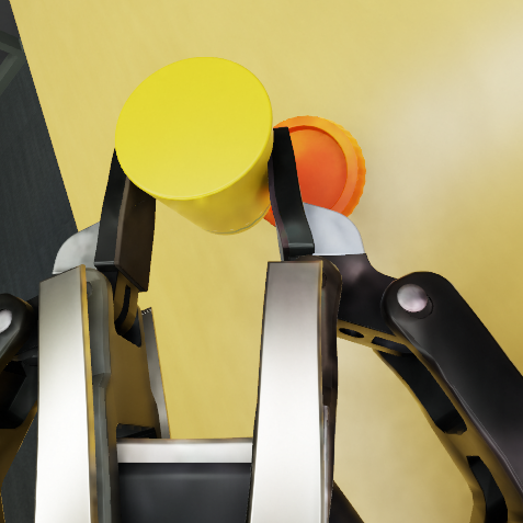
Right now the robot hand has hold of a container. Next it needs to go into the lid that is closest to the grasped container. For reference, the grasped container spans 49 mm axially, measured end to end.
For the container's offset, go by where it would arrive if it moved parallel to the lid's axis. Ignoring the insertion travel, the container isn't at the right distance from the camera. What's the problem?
It's too far from the camera.
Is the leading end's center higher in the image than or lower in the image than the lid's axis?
Lower
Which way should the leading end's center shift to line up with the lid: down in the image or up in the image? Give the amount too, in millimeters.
Up, 13.8 mm
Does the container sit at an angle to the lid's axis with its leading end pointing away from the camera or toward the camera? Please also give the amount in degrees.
Away, 17°
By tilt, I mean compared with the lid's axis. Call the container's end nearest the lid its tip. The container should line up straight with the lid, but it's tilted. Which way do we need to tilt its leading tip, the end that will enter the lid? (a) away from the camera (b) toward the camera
b
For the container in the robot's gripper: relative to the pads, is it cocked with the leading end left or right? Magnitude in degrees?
Right, 3°
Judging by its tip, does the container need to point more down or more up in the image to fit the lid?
up
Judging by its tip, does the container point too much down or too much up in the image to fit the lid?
down
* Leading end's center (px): (227, 189)
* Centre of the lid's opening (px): (297, 172)
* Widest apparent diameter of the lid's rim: 97 px
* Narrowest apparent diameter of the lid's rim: 88 px
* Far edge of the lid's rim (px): (257, 162)
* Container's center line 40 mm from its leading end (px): (199, 138)
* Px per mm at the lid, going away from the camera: 2.3
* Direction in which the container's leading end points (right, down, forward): [0.23, 0.39, 0.89]
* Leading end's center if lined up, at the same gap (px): (264, 160)
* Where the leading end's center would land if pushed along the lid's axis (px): (264, 197)
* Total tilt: 25°
